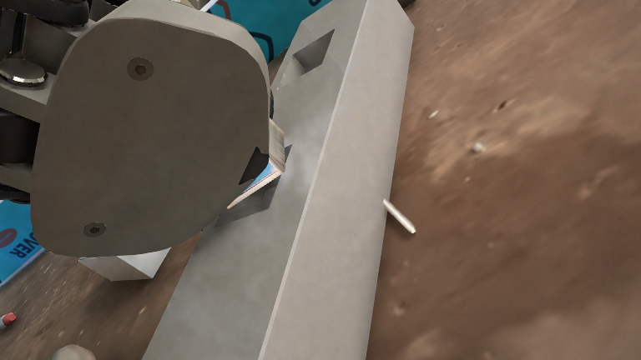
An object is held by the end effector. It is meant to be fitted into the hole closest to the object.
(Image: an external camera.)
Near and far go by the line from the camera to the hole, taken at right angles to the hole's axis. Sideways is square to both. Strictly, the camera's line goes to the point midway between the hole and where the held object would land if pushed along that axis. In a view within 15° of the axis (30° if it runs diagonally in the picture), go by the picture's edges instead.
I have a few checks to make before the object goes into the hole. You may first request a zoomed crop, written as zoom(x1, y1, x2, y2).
zoom(170, 90, 330, 250)
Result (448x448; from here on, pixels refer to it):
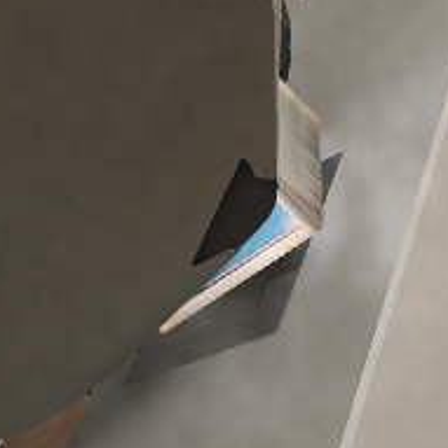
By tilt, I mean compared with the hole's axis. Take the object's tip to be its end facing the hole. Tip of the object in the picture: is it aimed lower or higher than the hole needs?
lower
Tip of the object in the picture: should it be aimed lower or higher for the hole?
higher
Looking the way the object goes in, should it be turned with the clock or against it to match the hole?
With it
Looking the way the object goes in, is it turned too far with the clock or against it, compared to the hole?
Against it
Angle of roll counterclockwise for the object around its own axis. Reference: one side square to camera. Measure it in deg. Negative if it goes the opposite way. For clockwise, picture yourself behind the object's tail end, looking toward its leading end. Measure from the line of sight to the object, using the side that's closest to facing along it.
-24
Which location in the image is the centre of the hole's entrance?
(233, 268)
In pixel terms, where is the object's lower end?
(244, 221)
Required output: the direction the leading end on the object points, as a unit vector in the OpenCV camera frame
[0.58, 0.64, 0.50]
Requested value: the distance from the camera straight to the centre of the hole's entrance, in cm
12.8 cm
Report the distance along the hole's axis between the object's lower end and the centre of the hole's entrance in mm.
2.1 mm
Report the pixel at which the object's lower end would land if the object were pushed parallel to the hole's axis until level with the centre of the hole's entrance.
(258, 234)
